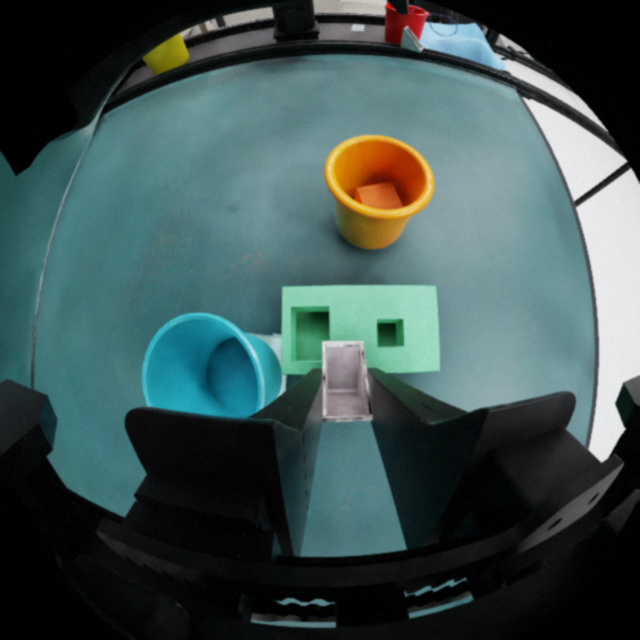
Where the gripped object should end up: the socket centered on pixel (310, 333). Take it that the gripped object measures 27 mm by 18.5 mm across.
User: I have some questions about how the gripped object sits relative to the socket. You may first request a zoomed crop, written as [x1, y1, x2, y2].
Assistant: [260, 250, 480, 470]
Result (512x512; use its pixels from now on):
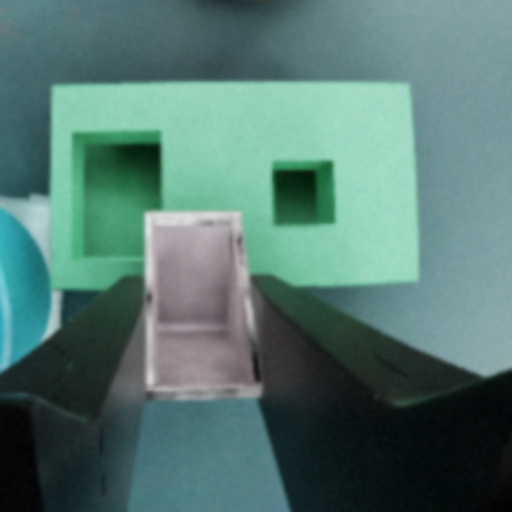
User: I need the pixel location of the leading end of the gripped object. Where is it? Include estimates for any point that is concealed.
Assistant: [191, 276]
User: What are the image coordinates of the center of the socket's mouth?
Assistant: [116, 195]
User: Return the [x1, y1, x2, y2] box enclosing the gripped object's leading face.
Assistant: [144, 208, 238, 341]
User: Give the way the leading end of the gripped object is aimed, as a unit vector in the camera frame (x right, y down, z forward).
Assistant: [0.01, -0.04, 1.00]
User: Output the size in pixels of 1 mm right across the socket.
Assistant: 4.5
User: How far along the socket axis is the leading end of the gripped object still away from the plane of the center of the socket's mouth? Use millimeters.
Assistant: Can't tell exactly from nearly end-on: probably 5 to 19 mm. A side view would help.
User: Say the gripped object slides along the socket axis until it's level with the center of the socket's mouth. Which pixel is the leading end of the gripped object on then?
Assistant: [190, 273]
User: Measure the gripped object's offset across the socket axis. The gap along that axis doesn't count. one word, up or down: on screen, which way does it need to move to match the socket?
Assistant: up
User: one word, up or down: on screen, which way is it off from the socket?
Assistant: down
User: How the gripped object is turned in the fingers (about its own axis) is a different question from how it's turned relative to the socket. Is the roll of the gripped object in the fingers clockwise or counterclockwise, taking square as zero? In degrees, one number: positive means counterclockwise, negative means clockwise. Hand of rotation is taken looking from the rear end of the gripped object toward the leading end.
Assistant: 0
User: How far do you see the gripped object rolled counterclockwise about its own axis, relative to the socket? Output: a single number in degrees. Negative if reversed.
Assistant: 0
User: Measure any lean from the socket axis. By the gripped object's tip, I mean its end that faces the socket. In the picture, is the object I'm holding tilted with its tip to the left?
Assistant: Yes
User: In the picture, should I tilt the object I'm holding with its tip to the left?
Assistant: No
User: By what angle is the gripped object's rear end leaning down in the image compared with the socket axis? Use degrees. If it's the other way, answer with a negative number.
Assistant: +9
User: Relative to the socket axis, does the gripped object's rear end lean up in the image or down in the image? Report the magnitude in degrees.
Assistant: Down, 9 degrees
